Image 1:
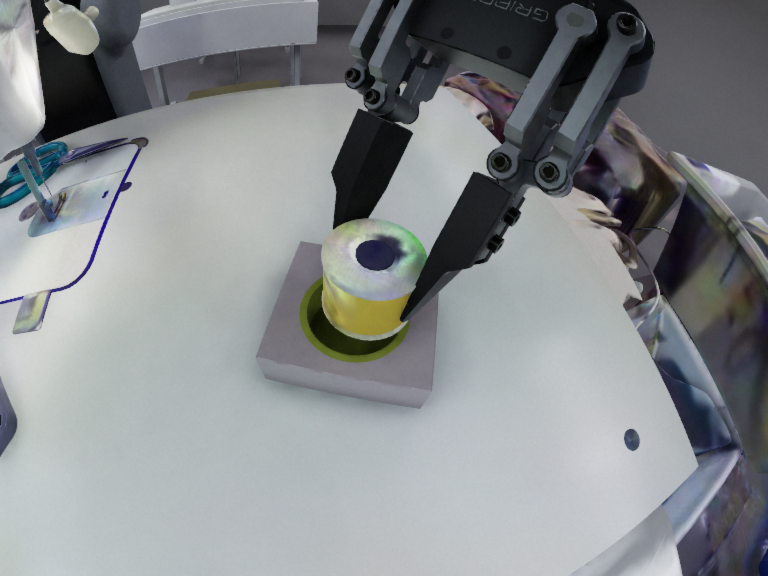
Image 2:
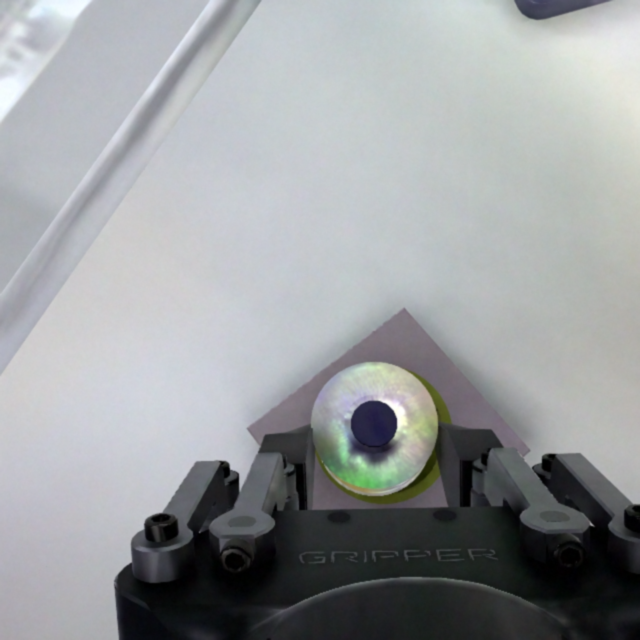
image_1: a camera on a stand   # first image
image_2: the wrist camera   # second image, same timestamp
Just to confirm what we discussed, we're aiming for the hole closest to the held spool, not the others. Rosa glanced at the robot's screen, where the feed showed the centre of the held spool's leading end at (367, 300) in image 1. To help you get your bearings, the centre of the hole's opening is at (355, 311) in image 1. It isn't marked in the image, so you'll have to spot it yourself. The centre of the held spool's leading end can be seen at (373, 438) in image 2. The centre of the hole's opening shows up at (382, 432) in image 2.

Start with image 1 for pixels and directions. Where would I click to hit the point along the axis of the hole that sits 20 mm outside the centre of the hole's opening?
(357, 283)
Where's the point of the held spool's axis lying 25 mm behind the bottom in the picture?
(374, 260)
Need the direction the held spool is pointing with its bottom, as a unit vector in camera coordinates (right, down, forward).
[-0.14, 0.60, 0.79]
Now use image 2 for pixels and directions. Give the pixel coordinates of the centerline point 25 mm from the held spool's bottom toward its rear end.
(373, 425)
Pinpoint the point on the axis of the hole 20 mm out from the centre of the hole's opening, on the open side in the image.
(383, 420)
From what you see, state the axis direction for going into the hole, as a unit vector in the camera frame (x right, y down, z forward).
[0.06, 0.33, 0.94]
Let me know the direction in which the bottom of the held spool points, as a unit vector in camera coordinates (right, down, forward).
[0.07, 0.31, 0.95]
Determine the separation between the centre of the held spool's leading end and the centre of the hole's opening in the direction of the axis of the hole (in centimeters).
0.85 cm
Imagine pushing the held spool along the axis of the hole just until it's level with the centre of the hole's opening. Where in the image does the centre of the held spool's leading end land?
(373, 442)
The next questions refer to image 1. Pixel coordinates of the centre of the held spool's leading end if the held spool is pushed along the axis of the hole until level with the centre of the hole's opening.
(365, 311)
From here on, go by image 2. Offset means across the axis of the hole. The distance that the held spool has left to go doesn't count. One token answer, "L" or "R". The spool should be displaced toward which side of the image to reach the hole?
R
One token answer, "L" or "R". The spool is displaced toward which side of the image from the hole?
L
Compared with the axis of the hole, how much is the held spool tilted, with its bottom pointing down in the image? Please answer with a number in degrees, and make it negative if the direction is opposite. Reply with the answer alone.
-1
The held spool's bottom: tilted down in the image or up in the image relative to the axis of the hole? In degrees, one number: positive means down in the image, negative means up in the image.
-1
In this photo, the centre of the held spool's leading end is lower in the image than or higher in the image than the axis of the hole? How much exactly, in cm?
lower, 0.35 cm
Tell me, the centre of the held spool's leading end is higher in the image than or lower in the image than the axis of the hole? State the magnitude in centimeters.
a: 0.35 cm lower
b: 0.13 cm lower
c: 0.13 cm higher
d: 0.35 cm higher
a
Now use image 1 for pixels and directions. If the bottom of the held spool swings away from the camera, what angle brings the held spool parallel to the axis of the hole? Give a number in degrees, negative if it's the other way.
1
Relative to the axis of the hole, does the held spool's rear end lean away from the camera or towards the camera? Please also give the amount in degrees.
away, 1°
